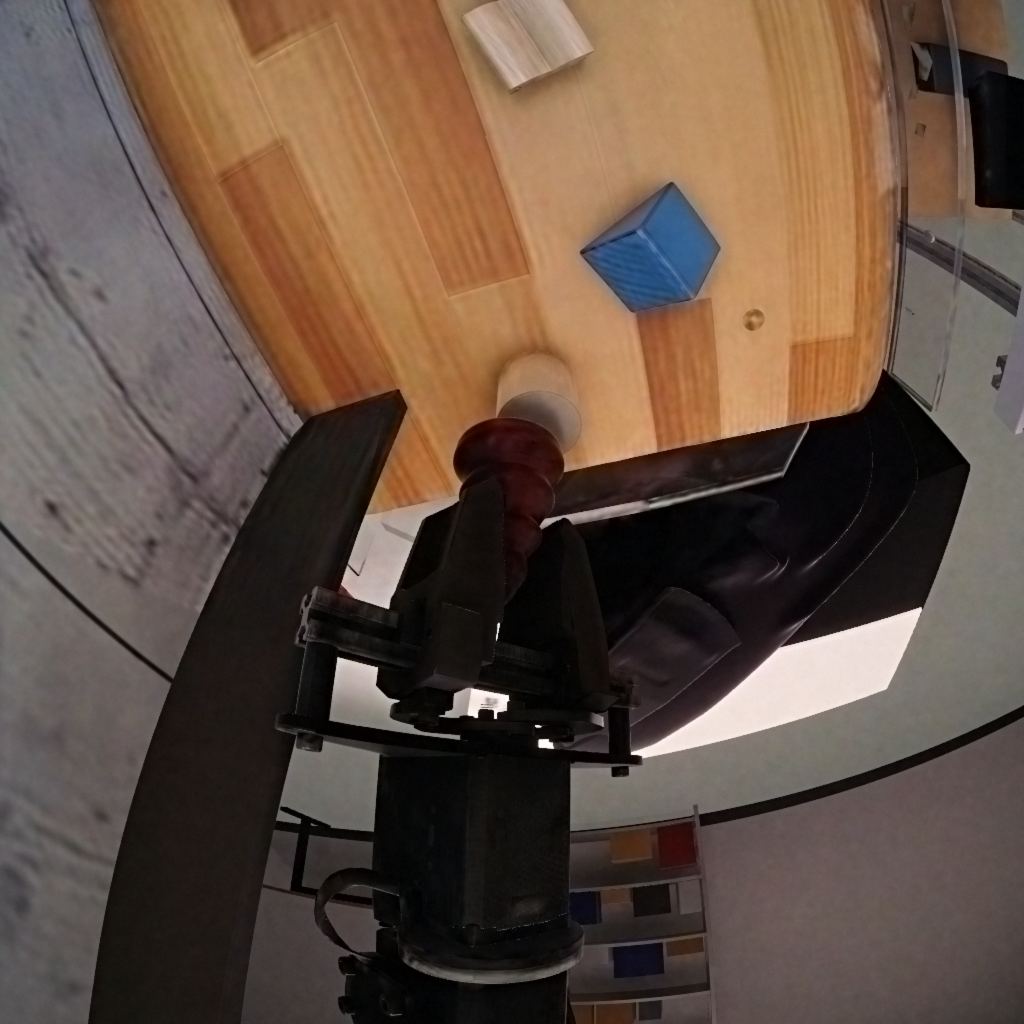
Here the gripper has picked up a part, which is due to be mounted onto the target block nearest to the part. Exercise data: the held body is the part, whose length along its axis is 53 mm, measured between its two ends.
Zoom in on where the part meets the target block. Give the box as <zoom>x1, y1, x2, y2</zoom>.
<zoom>410, 340, 680, 610</zoom>
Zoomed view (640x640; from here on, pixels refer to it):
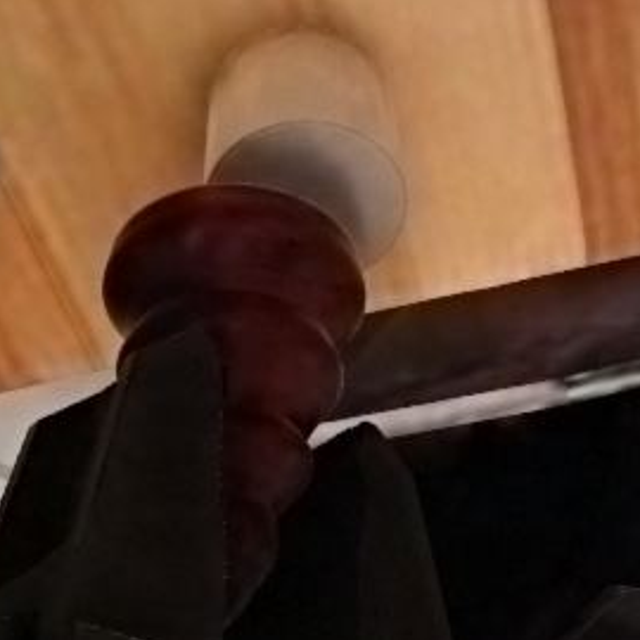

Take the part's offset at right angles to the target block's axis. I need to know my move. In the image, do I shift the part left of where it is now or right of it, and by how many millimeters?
Right of it, 9 mm

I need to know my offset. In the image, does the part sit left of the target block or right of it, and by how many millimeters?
Left of it, 9 mm

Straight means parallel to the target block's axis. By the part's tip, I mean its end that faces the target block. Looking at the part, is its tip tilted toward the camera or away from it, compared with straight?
toward

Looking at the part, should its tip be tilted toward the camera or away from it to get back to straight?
away

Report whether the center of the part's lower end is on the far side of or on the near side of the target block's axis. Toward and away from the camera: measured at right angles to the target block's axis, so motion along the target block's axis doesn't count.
Near side

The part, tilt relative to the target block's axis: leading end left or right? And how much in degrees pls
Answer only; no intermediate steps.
2.1 deg right

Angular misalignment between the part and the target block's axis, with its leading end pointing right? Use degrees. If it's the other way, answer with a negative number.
2.1
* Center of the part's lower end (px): x=236, y=250
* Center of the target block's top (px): x=305, y=209
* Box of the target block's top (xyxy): [202, 120, 408, 290]
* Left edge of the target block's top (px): x=201, y=210
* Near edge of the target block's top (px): x=306, y=119
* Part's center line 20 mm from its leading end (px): x=229, y=380

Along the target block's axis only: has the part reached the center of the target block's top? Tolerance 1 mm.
No
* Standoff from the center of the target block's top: 10 mm
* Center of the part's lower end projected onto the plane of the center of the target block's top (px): x=237, y=205
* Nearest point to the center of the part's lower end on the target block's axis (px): x=307, y=254
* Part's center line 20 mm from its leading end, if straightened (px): x=233, y=351
